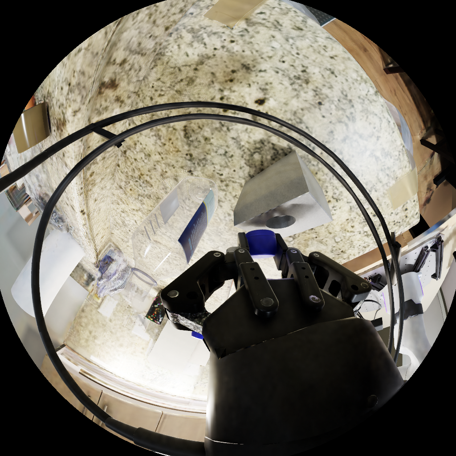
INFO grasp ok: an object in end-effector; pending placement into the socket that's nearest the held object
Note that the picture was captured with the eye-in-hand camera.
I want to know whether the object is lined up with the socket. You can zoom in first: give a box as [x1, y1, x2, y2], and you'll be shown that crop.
[190, 190, 320, 320]
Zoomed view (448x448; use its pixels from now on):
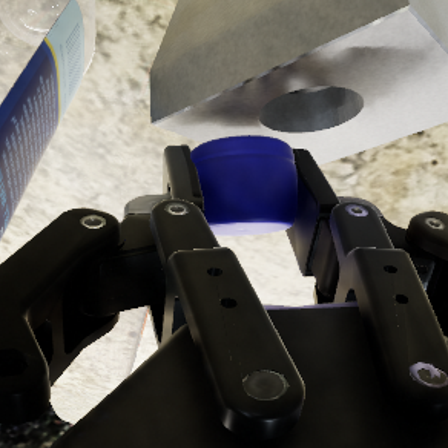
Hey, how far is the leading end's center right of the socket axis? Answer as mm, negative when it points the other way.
-22.1
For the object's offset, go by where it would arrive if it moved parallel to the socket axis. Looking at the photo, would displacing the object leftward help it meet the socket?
No
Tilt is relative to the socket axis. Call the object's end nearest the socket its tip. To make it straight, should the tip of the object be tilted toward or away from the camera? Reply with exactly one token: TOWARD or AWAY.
AWAY
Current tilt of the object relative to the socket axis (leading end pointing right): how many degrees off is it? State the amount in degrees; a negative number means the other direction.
1.6
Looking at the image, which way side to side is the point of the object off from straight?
Right
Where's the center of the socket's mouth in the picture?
(311, 111)
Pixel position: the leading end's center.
(240, 149)
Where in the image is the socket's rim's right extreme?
(364, 105)
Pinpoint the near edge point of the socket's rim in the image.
(312, 87)
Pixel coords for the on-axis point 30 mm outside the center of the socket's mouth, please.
(324, 210)
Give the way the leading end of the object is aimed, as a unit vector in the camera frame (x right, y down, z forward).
[-0.01, -0.95, 0.32]
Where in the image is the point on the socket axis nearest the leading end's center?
(316, 142)
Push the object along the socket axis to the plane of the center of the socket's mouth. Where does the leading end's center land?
(237, 118)
